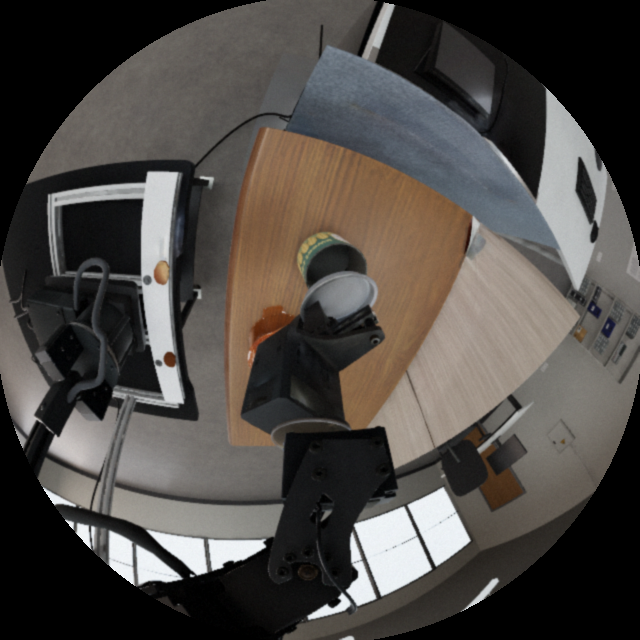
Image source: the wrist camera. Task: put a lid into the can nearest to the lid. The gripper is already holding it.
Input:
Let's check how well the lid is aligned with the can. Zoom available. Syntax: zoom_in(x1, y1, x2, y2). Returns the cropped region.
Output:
zoom_in(240, 190, 400, 350)
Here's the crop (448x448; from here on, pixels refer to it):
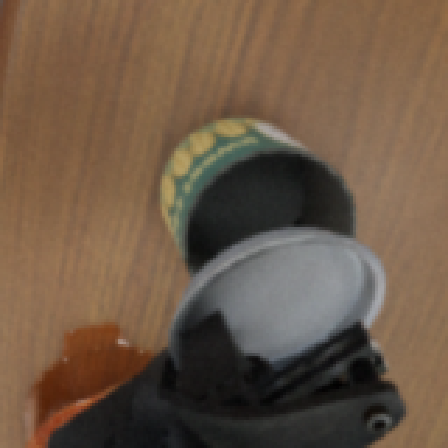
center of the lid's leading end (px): x=272, y=301
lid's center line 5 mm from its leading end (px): x=277, y=314
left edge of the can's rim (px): x=186, y=243
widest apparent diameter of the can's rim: 173 px
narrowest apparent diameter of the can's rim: 152 px
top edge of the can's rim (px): x=275, y=150
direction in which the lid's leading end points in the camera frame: [-0.28, -0.78, 0.55]
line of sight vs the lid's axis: 53°
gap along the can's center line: 40.8 mm
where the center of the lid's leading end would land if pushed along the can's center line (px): x=237, y=249
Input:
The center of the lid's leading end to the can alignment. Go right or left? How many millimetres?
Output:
right, 13.0 mm
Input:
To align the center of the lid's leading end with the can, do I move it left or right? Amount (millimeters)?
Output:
right, 13.0 mm
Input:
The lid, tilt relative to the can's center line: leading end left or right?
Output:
left
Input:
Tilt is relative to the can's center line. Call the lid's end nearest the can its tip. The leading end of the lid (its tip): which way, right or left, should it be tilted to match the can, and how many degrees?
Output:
Right, 3°
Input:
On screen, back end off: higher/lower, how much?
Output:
Lower, 20°
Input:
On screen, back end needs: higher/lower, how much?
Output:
Higher, 20°
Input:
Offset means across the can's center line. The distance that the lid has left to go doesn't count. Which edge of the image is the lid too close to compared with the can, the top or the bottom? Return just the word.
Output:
bottom
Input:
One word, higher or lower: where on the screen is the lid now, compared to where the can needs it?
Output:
lower
